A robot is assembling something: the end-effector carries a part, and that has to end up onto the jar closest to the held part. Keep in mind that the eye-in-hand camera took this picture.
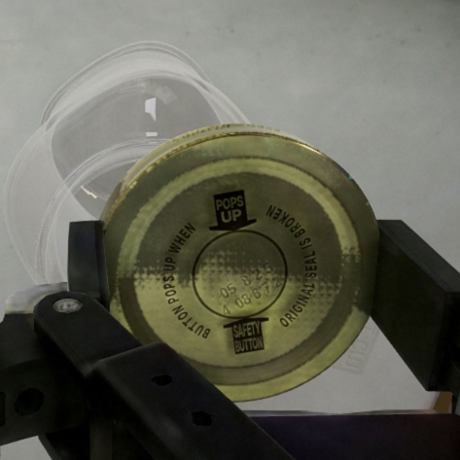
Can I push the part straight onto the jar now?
No. Tilt the part's back end 3° to the left, pivoting on its leading end. Shift the part 17 mm to the left. Then guide it straight on.
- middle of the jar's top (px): (157, 269)
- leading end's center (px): (228, 258)
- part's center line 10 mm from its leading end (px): (238, 274)
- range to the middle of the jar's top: 17.6 cm
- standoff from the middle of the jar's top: 4 mm
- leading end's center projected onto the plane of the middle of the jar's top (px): (226, 252)
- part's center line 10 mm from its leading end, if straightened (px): (235, 274)
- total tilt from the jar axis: 3°
